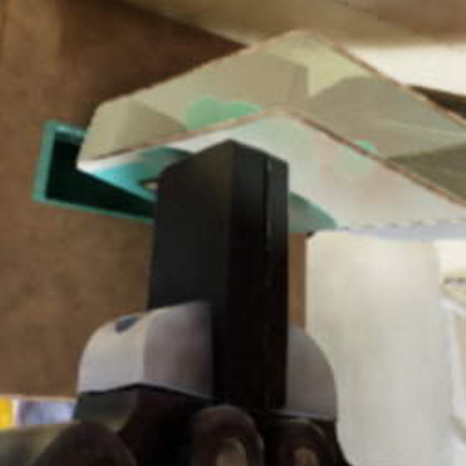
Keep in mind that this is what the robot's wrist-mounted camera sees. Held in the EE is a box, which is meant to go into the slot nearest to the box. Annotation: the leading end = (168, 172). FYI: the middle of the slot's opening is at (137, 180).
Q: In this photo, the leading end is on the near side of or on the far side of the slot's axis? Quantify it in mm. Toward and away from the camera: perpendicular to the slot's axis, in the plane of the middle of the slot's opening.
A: 5 mm to the far side
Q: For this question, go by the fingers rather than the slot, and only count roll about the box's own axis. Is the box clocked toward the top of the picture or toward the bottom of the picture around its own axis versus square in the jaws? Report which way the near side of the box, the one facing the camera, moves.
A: up
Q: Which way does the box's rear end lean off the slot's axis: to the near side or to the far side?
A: near side
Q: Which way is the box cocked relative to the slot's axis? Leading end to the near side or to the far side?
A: far side
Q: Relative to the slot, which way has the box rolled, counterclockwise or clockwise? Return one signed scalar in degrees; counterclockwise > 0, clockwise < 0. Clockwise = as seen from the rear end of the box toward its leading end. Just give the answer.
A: -12
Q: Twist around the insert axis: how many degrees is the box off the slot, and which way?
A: 12°, clockwise
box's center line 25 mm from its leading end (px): (233, 158)
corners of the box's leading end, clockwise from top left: (95, 102), (252, 178), (237, 239), (72, 166)
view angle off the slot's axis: 35°
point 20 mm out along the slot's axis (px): (193, 167)
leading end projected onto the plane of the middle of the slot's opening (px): (154, 175)
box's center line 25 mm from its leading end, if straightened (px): (242, 155)
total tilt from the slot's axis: 6°
